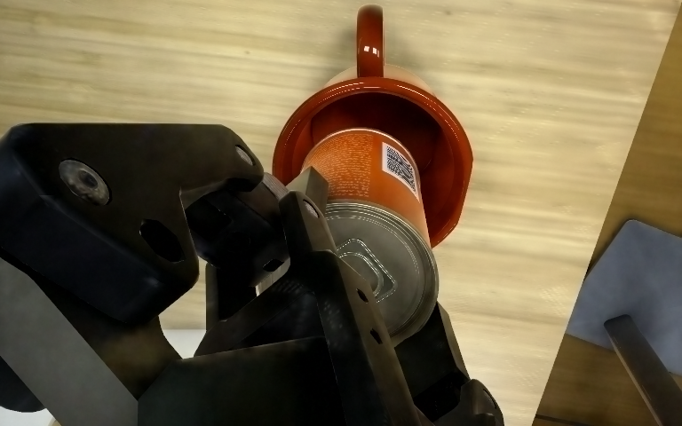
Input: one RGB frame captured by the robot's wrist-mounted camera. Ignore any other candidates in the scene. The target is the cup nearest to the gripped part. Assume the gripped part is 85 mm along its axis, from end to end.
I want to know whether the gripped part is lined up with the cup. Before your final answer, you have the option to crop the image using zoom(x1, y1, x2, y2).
zoom(190, 0, 560, 370)
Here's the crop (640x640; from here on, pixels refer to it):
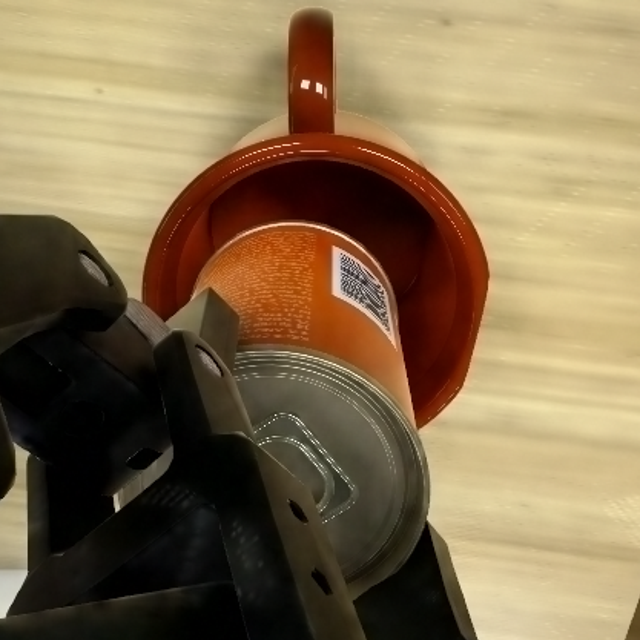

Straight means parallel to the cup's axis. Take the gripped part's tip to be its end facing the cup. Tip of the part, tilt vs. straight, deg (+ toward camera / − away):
-3°

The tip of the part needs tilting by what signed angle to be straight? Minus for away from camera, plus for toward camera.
+3°
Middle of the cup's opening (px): (313, 313)
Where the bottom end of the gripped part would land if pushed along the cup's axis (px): (293, 312)

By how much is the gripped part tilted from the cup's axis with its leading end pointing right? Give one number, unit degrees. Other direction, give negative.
0
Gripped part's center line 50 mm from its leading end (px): (282, 405)
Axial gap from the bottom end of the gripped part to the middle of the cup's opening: 6.3 mm
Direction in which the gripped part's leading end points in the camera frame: [0.07, -0.39, 0.92]

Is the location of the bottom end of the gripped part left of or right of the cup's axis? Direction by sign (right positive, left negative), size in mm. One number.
-5.1

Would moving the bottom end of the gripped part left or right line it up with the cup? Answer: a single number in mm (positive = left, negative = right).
-5.1
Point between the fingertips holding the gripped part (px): (288, 444)
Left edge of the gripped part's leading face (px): (189, 310)
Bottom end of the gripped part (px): (292, 321)
